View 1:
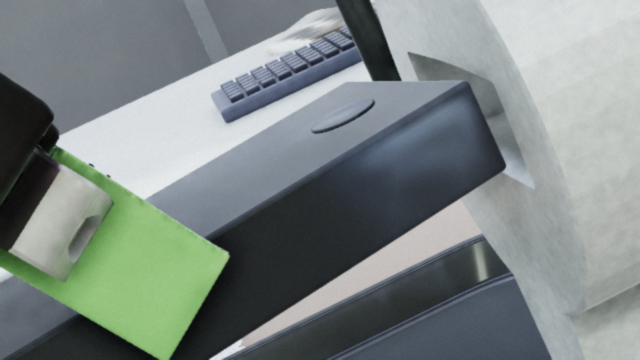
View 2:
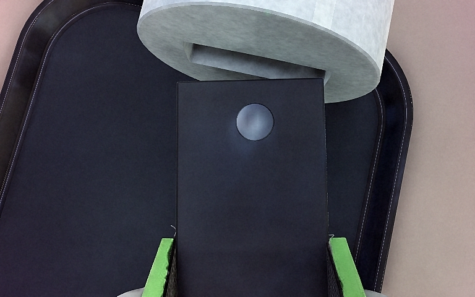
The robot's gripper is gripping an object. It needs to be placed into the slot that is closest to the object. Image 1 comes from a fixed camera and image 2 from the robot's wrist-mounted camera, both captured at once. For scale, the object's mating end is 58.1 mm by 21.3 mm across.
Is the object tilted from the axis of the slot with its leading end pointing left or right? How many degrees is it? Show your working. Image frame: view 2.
Leading end at [249, 85]
50 mm back along its center line: [252, 206]
If it were straight, that would be at [223, 203]
The difference has a component of 28.8 px right
At about 2.48 px/mm, that's 28.8 / 2.48 = 11.6 mm
Its rear end leans asin(11.6 / 50) = 13° that way, so its leading end points left
=> Left, 13°
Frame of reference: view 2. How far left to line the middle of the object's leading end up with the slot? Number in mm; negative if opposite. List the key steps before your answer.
Leading end at [249, 85], slot at [255, 66]
Gap along the axis ≈ 9.5 mm
Pushed straight in, it lands at [254, 63]
Its miss has a component of 1.4 px left
Scale that way ≈ 2.36 px/mm
Offset = 1.4 / 2.36 = 0.6 mm
=> -0.6
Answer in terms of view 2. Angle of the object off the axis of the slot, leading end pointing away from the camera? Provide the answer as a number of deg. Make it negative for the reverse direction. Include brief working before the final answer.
If it were straight, the object would be seen about 74° from end-on
It's seen about 75° from end-on
Its rear end leans 75 - 74 = 1° away from the camera, so its leading end points towards the camera
=> -1
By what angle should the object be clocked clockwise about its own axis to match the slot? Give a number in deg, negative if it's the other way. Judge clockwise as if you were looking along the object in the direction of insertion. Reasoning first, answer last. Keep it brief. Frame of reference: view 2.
Across its leading end, its midline runs from [180, 87] to [319, 83]
Matched to the slot, that would run from [180, 86] to [319, 83]
So it's rolled about 1° counterclockwise
=> 1
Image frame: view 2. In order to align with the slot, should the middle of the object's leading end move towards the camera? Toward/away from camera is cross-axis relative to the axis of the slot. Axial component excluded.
No
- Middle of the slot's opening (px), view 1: [464, 112]
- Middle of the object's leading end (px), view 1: [422, 120]
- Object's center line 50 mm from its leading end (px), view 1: [235, 234]
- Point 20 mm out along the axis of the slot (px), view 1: [384, 151]
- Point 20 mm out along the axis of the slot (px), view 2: [245, 111]
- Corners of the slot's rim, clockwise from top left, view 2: [180, 39], [334, 71], [321, 89], [189, 61]
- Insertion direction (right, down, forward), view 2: [0.22, -0.97, 0.12]
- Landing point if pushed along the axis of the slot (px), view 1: [459, 102]
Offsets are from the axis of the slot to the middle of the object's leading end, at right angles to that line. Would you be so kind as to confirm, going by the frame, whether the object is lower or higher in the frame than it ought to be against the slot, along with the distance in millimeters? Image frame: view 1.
Higher, 2.6 mm
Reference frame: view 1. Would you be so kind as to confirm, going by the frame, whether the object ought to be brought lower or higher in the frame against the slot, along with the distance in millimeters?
Lower, 2.6 mm
